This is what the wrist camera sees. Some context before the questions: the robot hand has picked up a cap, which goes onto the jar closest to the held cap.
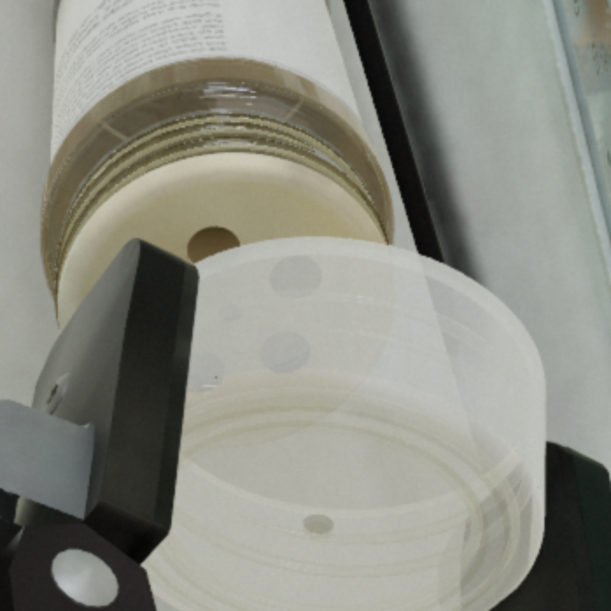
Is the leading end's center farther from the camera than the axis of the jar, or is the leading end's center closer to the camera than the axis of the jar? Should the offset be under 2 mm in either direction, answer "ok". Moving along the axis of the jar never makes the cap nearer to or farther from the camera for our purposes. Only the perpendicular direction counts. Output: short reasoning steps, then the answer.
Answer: Leading end at (334, 385), jar at (229, 314)
Gap along the axis ≈ 25.7 mm
Pushed straight on, it lands at (308, 263)
Its miss has a component of 36.3 px closer to the camera
Scale that way ≈ 7.39 px/mm
Offset = 36.3 / 7.39 = 4.9 mm
So: Closer
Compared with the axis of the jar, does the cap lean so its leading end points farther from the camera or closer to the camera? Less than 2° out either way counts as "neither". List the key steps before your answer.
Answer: If it were straight, the cap would be seen about 34° from end-on
It's seen about 50° from end-on
Its rear end leans 50 - 34 = 16° farther from the camera, so its leading end points closer to the camera
So: Closer
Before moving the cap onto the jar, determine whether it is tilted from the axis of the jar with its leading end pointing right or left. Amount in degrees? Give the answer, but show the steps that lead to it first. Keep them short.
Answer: Leading end at (334, 385)
10 mm back along its center line: (325, 462)
If it were straight, that would be at (345, 441)
The difference has a component of 23.1 px left
At about 10.11 px/mm, that's 23.1 / 10.11 = 2.3 mm
Its rear end leans asin(2.3 / 10) = 13° that way, so its leading end points right
So: Right, 13°
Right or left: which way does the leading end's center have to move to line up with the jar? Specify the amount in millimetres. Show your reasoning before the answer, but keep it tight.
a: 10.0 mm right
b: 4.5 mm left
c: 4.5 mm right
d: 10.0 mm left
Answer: Leading end at (334, 385), jar at (229, 314)
Gap along the axis ≈ 25.7 mm
Pushed straight on, it lands at (308, 263)
Its miss has a component of 86.1 px right
Scale that way ≈ 8.62 px/mm
Offset = 86.1 / 8.62 = 10.0 mm
So: d
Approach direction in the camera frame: [-0.16, -0.44, 0.88]
